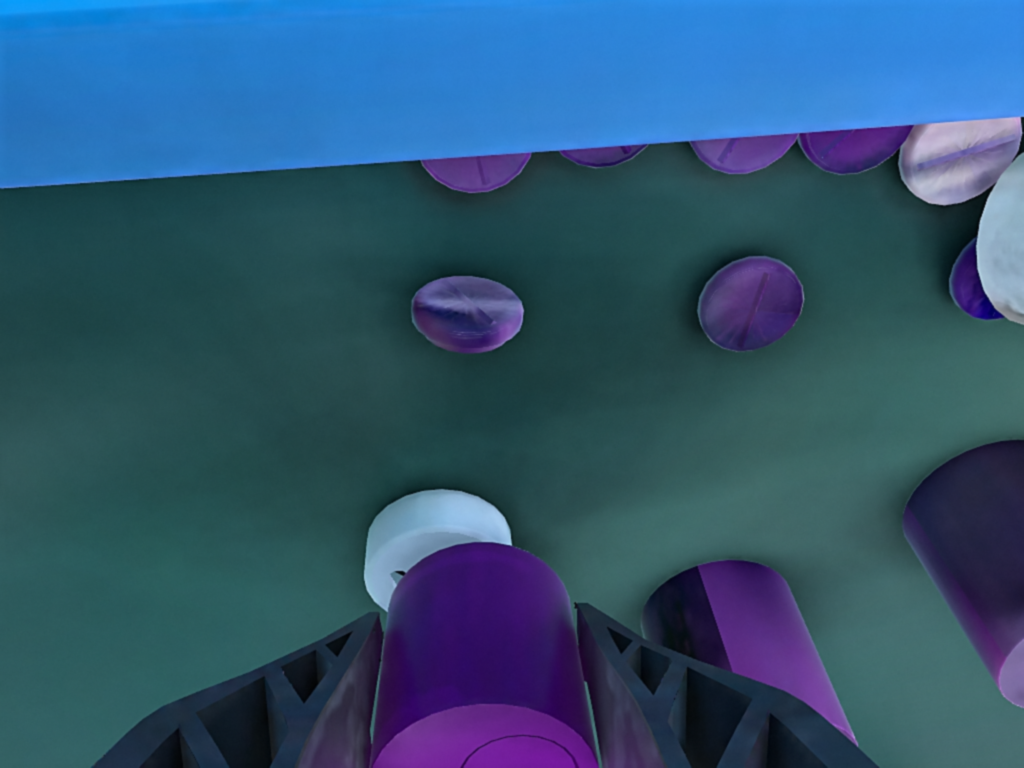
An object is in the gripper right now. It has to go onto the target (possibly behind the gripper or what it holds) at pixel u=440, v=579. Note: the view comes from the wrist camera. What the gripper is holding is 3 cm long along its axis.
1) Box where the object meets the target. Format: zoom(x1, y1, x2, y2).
zoom(210, 408, 570, 768)
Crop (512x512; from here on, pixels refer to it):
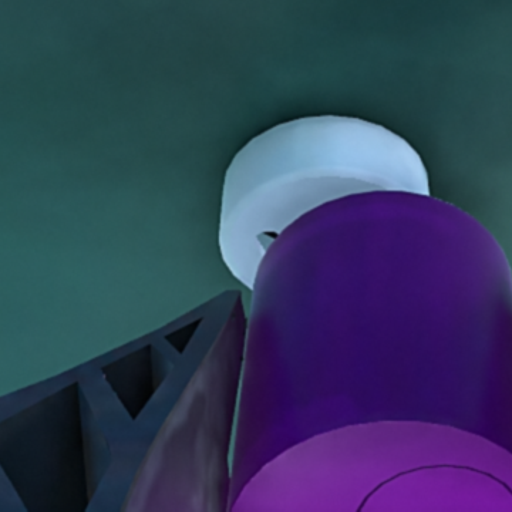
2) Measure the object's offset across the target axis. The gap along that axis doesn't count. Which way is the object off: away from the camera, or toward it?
away
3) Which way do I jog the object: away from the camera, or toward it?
toward
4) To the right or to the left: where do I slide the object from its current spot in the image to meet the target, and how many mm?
To the left, 5.8 mm
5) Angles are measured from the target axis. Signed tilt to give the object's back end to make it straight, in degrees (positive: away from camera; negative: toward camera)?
+11°
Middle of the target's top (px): (327, 243)
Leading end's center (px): (383, 295)
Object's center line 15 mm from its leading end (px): (386, 403)
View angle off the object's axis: 41 degrees
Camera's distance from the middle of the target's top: 13.1 cm
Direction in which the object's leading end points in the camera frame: [-0.05, -0.43, 0.90]
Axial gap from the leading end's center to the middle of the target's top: 5.3 mm
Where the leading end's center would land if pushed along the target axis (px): (381, 255)
